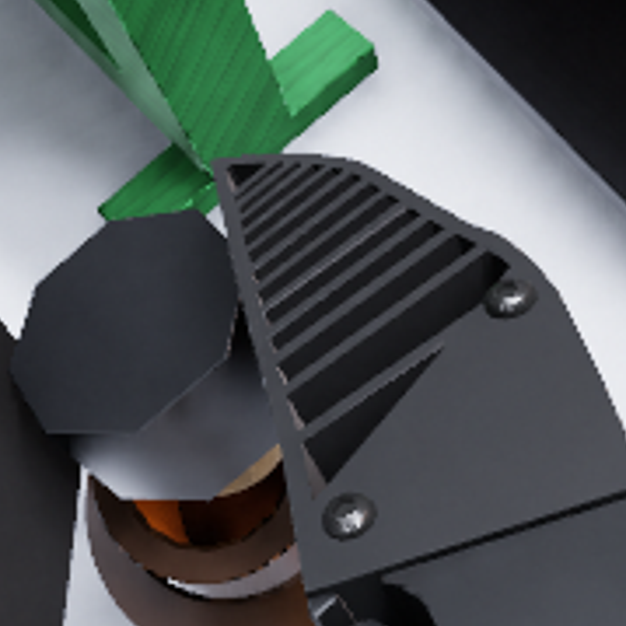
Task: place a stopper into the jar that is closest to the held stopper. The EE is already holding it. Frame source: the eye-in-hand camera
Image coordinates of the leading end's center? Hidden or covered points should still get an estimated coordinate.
[228, 430]
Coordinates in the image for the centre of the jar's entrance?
[204, 460]
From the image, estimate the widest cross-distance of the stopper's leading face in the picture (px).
150 px
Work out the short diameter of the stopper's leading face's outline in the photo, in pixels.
119 px
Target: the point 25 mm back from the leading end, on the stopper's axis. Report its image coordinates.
[138, 335]
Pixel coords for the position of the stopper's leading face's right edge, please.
[299, 415]
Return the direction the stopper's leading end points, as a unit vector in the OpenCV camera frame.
[0.50, 0.50, 0.70]
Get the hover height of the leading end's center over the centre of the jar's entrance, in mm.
4.1 mm
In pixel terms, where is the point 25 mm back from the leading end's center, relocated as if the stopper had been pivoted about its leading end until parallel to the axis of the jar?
[170, 369]
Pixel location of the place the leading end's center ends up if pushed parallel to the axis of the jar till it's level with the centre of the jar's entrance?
[236, 438]
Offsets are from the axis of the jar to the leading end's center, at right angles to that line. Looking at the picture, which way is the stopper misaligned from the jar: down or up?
Up
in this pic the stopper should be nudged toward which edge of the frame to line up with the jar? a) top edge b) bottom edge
b
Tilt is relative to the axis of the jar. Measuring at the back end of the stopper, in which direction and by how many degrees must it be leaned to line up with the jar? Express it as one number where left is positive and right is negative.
-10°
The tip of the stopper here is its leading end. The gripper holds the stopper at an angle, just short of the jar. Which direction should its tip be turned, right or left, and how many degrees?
Left, 10 degrees
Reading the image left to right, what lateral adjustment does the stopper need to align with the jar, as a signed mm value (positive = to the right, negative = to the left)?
-4.6 mm
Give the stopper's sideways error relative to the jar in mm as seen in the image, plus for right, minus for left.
+4.6 mm
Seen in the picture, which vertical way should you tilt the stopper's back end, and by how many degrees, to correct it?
Down, 12°
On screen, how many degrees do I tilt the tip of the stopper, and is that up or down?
12°, up
